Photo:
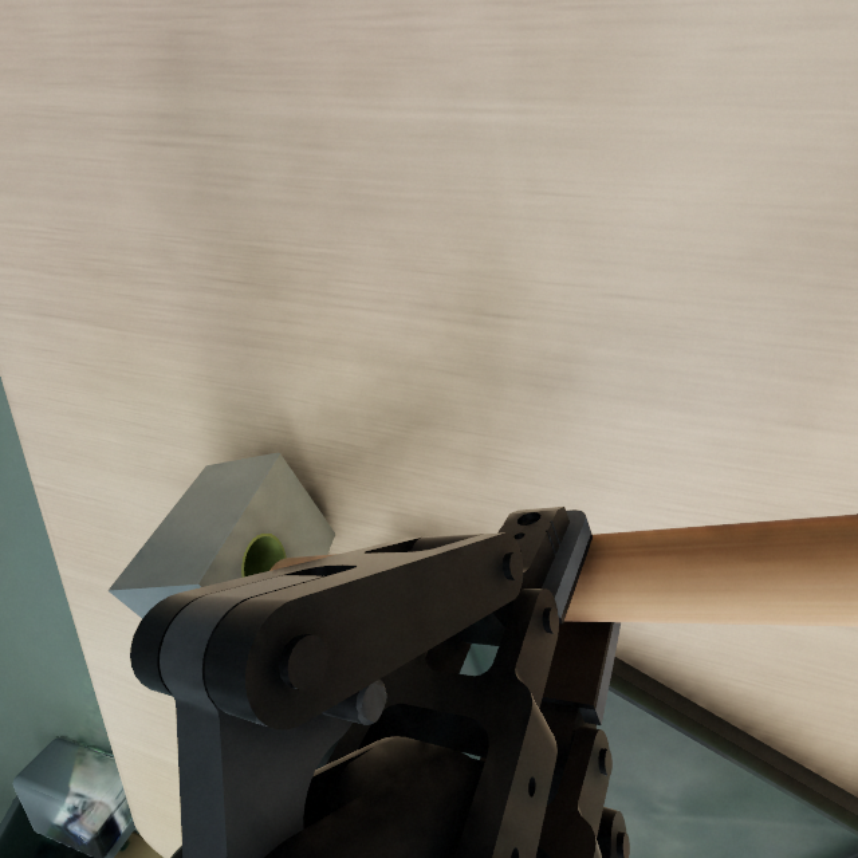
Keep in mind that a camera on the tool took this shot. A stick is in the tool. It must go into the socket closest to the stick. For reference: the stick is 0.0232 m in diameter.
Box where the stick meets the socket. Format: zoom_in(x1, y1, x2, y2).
zoom_in(190, 520, 360, 690)
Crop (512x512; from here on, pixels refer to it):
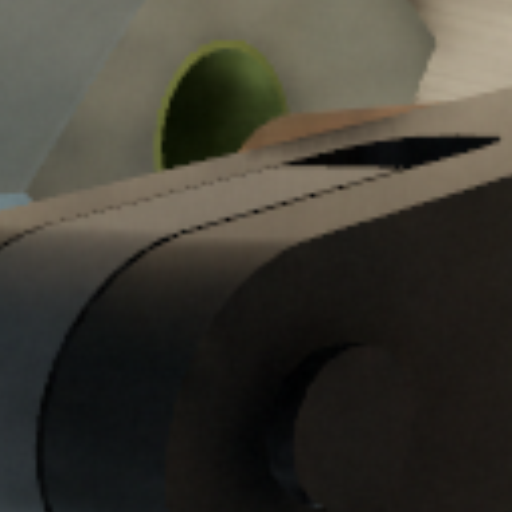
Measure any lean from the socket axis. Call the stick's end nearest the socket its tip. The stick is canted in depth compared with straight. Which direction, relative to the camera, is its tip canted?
Away from the camera
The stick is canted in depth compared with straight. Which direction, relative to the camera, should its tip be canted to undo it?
Toward the camera
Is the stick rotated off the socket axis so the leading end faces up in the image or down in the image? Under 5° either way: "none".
none
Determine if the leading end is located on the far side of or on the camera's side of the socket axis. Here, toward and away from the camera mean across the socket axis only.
far side
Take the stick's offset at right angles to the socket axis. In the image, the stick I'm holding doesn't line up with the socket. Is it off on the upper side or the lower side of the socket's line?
lower
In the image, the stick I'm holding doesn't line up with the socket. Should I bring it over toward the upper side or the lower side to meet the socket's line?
upper
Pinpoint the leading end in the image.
[287, 198]
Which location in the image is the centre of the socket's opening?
[226, 139]
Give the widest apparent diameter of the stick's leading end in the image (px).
175
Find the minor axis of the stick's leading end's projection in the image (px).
130
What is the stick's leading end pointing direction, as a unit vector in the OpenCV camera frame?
[-0.83, 0.20, 0.52]
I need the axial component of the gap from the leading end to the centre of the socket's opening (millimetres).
6.3
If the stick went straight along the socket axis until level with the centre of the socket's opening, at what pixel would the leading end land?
[251, 200]
